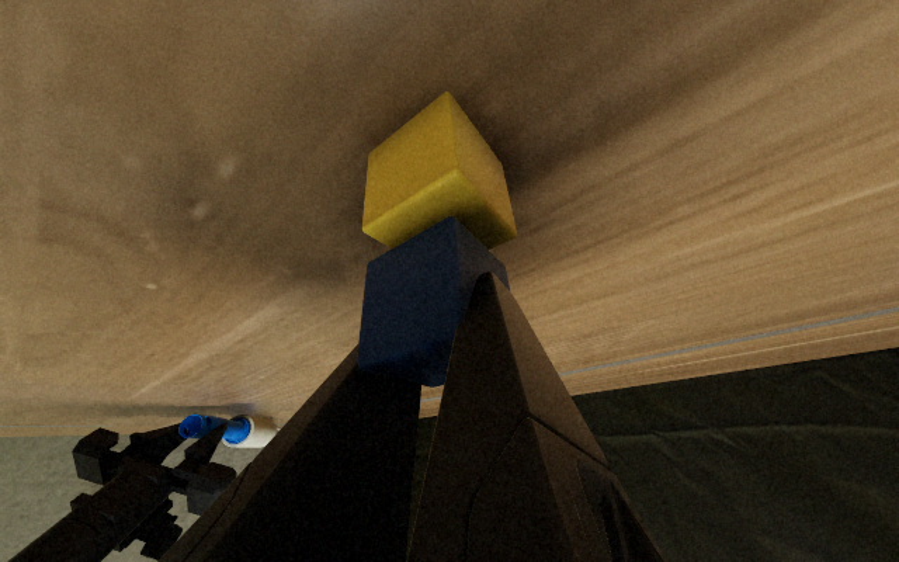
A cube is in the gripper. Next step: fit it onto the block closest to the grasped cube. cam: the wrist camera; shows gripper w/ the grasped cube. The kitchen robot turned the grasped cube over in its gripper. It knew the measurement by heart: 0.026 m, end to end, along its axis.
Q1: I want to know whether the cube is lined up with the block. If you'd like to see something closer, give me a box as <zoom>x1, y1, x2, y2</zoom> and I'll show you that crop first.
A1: <zoom>210, 70, 580, 440</zoom>
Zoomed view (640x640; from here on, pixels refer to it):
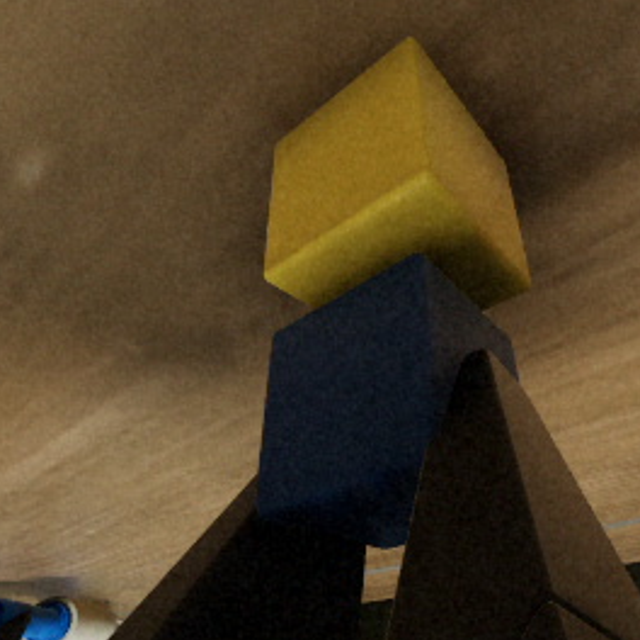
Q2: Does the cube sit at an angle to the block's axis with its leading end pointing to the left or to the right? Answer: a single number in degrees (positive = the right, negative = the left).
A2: 0
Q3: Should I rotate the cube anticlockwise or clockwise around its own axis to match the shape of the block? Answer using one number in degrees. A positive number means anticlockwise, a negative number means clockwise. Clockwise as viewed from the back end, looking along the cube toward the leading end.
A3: 0
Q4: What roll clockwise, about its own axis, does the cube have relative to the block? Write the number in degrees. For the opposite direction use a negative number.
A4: 0
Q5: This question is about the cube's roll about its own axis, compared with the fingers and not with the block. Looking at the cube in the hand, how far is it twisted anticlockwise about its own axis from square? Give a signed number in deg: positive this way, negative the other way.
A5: 0
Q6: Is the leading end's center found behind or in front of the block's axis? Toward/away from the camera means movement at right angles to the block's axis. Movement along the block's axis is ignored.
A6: behind
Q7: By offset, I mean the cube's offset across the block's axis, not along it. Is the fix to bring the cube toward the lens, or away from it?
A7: Toward the lens, 5.5 mm.
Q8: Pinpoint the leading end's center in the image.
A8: (395, 335)
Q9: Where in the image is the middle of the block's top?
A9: (403, 286)
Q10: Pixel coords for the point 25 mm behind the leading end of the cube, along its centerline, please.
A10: (404, 508)
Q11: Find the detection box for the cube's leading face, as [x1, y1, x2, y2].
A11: [269, 246, 512, 394]
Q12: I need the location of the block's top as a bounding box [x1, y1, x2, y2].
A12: [258, 173, 536, 356]
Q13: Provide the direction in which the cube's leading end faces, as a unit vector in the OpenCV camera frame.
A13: [-0.06, -0.84, 0.53]
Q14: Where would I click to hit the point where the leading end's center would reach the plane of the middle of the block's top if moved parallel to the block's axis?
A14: (393, 309)
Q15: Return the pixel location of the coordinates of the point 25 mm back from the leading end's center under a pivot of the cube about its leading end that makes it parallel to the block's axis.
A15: (405, 511)
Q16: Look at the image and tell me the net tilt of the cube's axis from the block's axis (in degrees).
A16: 3°
